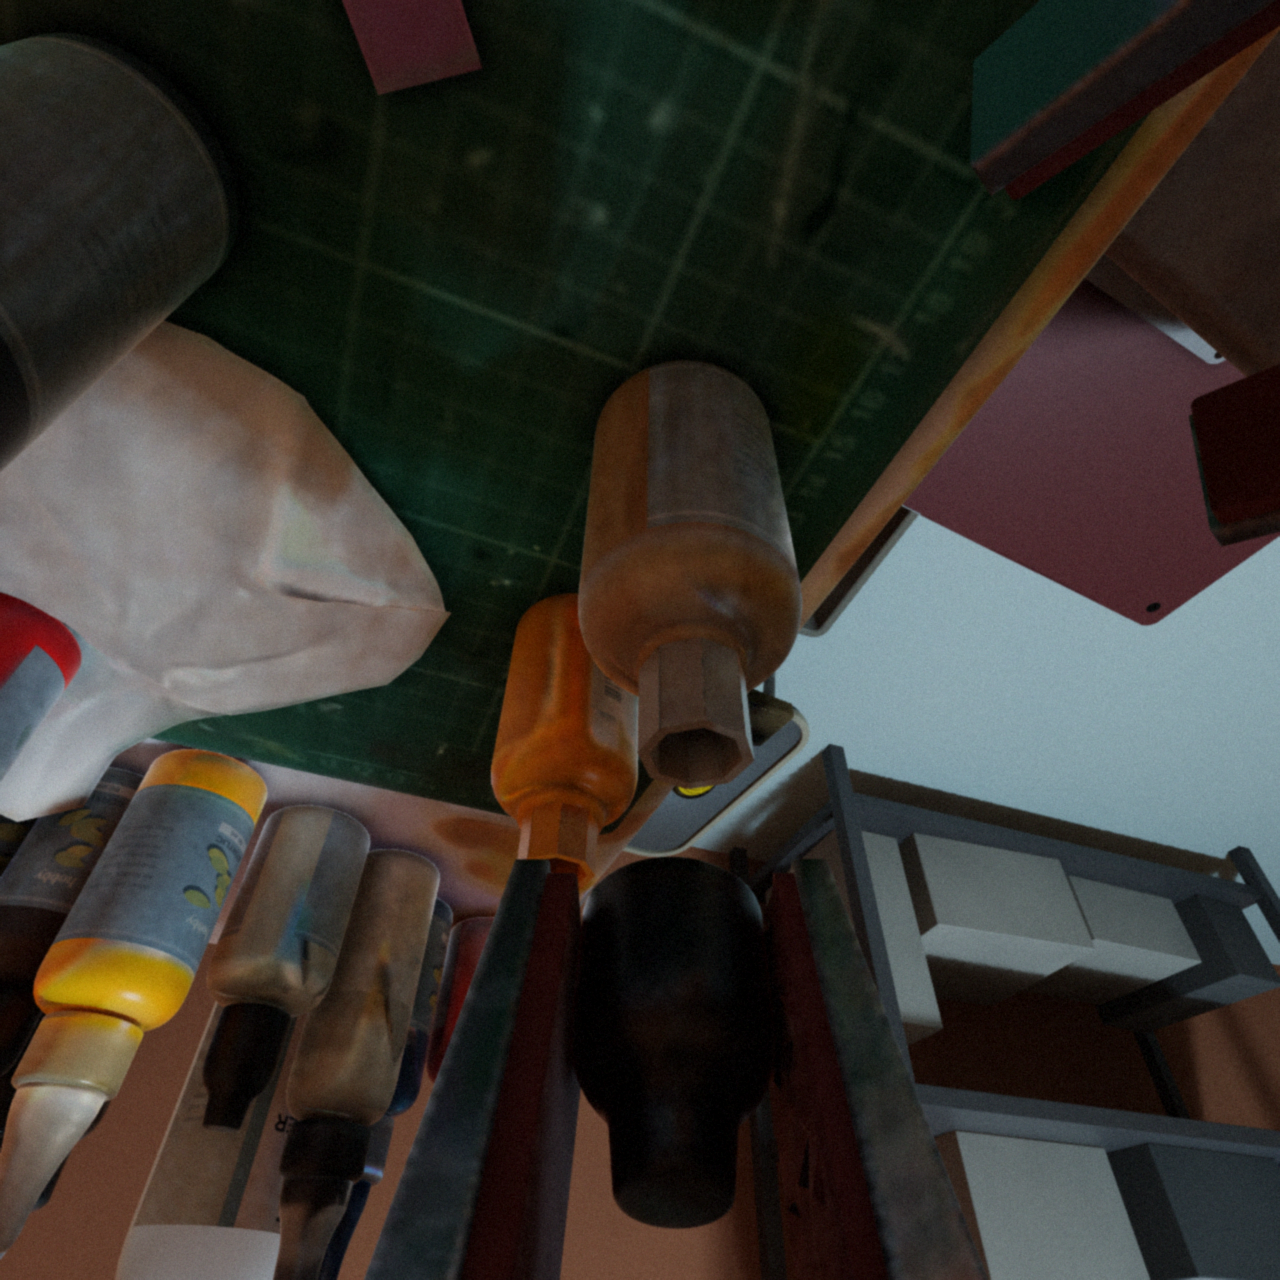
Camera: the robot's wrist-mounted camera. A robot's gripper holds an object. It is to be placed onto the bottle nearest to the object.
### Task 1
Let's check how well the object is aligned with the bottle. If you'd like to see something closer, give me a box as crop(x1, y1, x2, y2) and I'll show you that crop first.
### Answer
crop(370, 540, 1110, 1280)
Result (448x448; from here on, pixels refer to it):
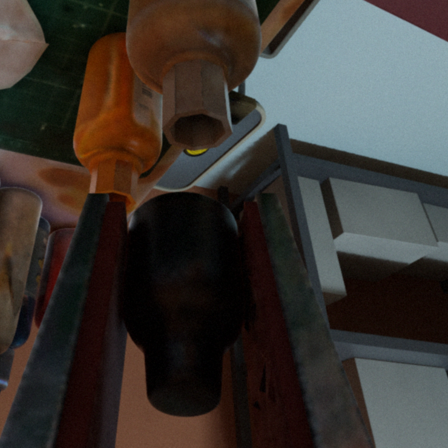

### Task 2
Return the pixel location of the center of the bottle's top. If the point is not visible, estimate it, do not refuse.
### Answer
(197, 131)

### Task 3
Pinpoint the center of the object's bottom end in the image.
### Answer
(182, 228)

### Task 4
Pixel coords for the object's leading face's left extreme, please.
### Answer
(129, 229)

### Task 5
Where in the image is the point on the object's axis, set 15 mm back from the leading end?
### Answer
(183, 309)

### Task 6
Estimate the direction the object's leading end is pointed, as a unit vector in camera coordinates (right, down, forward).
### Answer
[0.03, -0.50, 0.86]

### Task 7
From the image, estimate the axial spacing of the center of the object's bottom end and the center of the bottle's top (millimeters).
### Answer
21

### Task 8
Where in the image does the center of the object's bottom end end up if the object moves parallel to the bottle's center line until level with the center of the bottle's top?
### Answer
(181, 132)

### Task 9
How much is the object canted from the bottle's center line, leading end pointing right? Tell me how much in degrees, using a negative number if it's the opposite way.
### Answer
0

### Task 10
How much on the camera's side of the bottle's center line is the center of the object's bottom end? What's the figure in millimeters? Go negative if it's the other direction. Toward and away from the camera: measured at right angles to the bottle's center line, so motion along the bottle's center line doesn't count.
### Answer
0

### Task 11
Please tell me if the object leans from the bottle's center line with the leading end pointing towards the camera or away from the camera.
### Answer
away

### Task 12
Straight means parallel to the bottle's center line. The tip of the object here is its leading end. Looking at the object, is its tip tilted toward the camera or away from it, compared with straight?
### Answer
away
